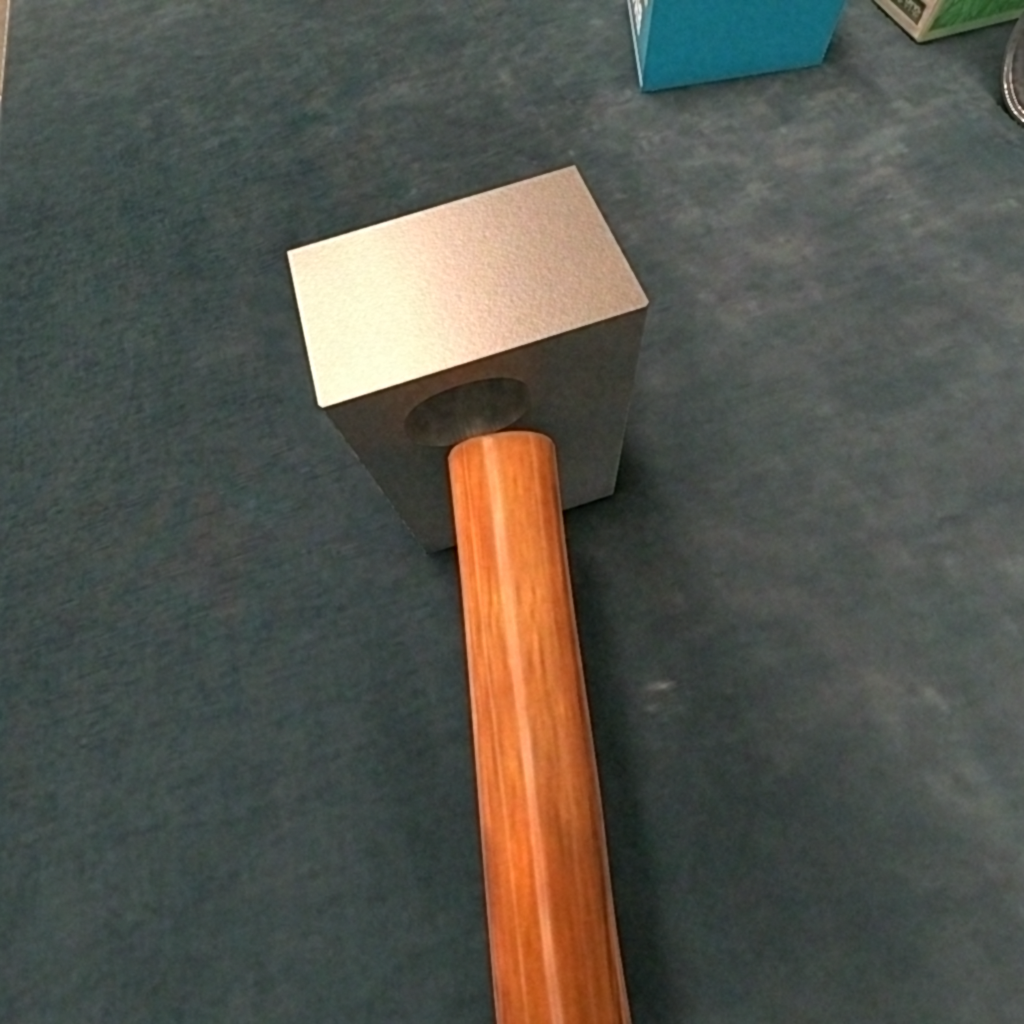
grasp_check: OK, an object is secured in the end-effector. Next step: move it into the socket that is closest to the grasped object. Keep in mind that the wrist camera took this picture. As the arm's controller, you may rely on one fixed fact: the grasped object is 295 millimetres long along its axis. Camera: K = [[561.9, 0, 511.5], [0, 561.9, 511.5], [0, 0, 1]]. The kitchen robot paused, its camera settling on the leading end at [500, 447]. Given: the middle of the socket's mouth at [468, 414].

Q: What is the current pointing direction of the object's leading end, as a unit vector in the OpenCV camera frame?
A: [-0.12, -0.94, 0.33]
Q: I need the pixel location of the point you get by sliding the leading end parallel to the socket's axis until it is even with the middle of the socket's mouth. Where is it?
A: [493, 427]
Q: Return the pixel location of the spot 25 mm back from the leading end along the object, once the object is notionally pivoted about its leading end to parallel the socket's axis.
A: [529, 529]
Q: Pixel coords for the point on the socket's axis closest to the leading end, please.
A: [475, 435]
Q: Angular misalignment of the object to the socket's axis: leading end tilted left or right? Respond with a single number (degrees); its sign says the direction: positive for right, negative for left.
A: +11
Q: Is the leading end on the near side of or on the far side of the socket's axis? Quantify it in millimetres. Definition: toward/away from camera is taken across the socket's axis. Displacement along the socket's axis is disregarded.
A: 9.8 mm to the far side
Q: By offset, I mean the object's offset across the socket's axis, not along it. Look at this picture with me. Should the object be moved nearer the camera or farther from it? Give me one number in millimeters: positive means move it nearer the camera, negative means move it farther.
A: +9.8 mm
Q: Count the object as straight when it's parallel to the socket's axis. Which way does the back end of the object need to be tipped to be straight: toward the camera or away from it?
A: The back end needs to be tipped toward the camera.
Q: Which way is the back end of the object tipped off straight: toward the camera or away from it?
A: The back end is tipped away from the camera.
